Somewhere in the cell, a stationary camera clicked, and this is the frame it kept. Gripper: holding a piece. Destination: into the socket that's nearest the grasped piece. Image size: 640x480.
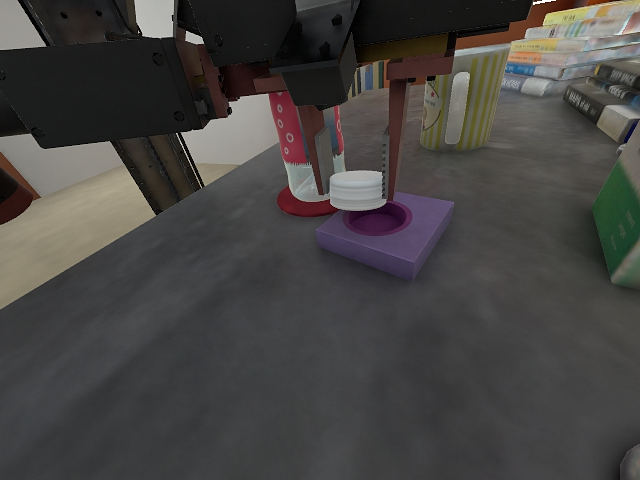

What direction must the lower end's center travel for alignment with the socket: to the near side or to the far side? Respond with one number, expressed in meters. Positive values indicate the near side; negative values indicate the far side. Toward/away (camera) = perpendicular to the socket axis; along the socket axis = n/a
+0.0005
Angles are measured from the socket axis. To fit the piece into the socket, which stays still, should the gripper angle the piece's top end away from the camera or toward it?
Angle the top end 12.4 degrees toward the camera.
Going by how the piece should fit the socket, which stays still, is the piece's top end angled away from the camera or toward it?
The top end is angled 12.4 degrees away from the camera.
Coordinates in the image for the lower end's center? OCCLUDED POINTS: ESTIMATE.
[357, 202]
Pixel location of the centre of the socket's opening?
[376, 215]
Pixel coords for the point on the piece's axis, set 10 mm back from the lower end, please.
[357, 188]
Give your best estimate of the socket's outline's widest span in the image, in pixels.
59
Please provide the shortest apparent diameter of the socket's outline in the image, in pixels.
31
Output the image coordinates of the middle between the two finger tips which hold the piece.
[357, 189]
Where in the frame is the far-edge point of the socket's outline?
[375, 201]
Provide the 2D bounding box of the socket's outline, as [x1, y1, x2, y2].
[347, 201, 406, 232]
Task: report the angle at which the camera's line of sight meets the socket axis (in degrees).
57.8
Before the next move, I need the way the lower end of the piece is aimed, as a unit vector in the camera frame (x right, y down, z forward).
[0.06, 0.91, 0.42]
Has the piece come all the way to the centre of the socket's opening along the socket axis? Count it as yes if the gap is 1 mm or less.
no
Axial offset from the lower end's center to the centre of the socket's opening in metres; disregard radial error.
0.0121 m
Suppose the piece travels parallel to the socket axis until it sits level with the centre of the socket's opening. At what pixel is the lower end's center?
[358, 216]
